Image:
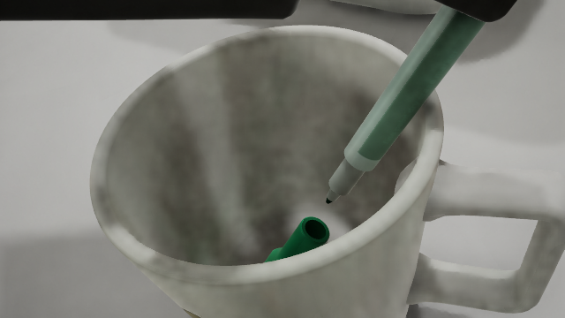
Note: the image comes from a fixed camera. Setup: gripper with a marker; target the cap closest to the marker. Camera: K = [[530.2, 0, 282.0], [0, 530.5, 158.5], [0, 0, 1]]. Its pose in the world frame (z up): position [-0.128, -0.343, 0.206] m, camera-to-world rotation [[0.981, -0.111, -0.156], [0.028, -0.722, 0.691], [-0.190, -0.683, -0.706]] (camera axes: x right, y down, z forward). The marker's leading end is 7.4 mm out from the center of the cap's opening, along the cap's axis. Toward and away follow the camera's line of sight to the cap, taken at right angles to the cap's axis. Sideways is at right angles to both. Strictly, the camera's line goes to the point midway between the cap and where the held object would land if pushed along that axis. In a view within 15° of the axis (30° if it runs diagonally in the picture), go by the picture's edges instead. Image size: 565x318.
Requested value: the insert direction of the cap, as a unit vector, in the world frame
[-0.54, 0.00, -0.84]

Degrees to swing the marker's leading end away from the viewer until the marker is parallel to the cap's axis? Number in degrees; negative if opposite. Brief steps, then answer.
If it were straight, the marker would be seen about 46° from end-on
It's seen about 47° from end-on
Its rear end leans 47 - 46 = 1° away from the viewer, so its leading end points toward the viewer
Answer: 1

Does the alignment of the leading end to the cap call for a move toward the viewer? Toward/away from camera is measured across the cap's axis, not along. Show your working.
Leading end at (327,203), cap at (315,229)
Gap along the axis ≈ 7.4 mm
Pushed straight in, it lands at (317,216)
Its miss has a component of 11.4 px away from the viewer
Scale that way ≈ 2.3 px/mm
Offset = 11.4 / 2.3 = 5.0 mm
Answer: yes

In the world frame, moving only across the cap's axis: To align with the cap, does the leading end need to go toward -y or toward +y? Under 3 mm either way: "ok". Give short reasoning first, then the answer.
Move to the right ≈ 2.0 mm, along [0.74, -0.49, -0.47]
Move away from the viewer ≈ -5.0 mm, along [0.41, 0.87, -0.26]
y: 2.0 × -0.49 + -5.0 × 0.87 = -5.3 mm
Answer: -y

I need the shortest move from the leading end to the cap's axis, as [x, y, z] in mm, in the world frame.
[-0.6, -5.3, 0.4]

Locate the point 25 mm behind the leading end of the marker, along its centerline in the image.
(365,150)
